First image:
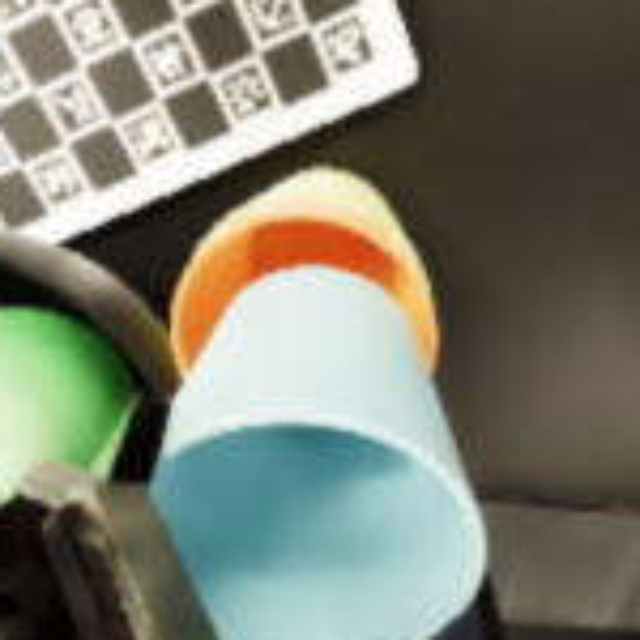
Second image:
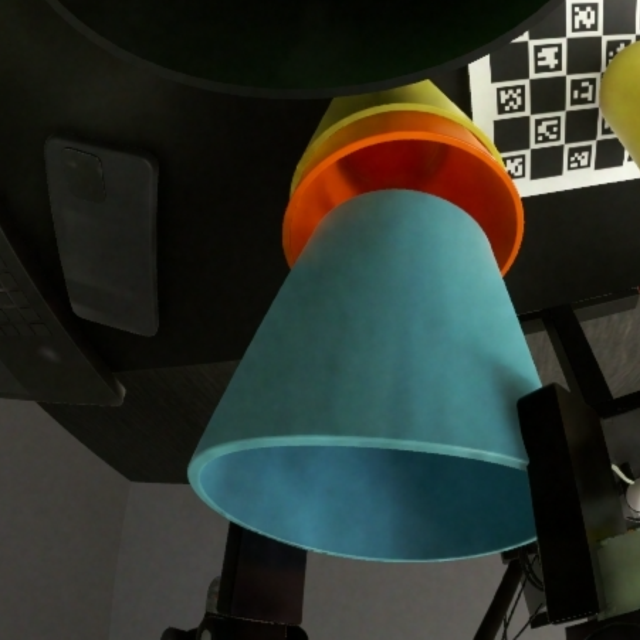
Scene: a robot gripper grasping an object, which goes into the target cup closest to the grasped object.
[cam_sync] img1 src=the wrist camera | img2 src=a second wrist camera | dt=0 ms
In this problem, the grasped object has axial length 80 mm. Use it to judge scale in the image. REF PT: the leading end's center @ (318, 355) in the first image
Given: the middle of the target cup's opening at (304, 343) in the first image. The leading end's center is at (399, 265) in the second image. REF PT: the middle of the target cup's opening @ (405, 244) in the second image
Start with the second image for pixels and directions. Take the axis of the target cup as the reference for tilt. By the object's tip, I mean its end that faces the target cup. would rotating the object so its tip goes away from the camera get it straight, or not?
no
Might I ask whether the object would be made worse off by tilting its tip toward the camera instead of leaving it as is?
No
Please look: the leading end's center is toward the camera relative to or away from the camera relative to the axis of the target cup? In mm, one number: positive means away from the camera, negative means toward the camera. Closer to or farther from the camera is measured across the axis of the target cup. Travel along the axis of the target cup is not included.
+4
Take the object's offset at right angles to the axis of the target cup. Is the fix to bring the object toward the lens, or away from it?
Toward the lens, 4 mm.
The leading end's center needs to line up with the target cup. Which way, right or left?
right
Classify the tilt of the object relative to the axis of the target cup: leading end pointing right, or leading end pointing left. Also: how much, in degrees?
right, 8 degrees
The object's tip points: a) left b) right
b
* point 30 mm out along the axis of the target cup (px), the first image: (293, 389)
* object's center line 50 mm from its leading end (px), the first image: (307, 468)
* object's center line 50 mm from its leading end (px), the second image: (389, 402)
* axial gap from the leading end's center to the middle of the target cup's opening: 6 mm
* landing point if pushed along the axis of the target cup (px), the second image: (398, 254)
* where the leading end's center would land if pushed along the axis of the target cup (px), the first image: (319, 347)
